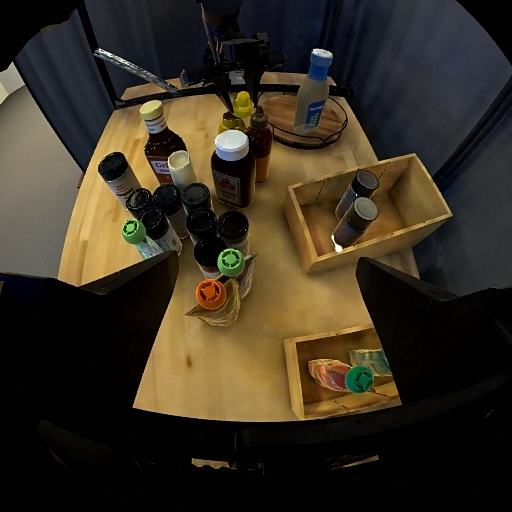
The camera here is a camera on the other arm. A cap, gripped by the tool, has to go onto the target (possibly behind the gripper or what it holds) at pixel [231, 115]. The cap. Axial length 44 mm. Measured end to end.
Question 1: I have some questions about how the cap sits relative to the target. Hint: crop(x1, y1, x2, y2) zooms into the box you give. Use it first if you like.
crop(200, 60, 300, 160)
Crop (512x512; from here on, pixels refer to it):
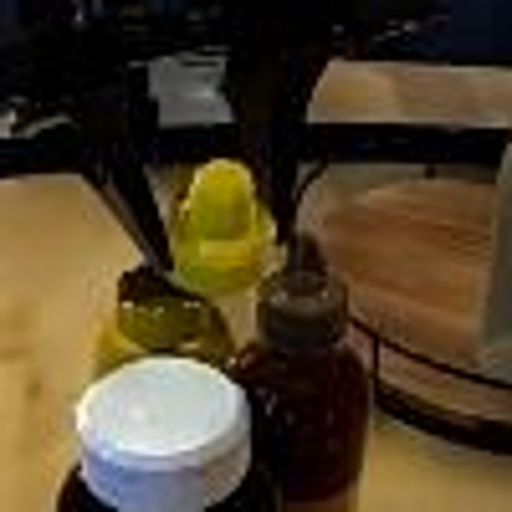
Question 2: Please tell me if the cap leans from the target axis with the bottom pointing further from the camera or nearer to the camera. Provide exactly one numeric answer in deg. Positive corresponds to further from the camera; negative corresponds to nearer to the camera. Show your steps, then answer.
If it were straight, the cap would be seen about 56° from end-on
It's seen about 42° from end-on
Its upper end leans 56 - 42 = 14° nearer to the camera, so its bottom points further from the camera
=> 14
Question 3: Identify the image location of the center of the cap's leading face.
(213, 256)
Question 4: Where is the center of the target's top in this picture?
(163, 285)
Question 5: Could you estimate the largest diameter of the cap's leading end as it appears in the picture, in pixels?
114
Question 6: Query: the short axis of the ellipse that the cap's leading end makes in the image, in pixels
80
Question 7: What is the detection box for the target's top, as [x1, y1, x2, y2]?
[114, 259, 211, 313]
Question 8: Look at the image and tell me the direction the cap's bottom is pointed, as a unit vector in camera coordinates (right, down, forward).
[-0.12, 0.13, 0.98]
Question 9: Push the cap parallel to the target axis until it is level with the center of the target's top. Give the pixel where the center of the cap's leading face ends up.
(214, 270)
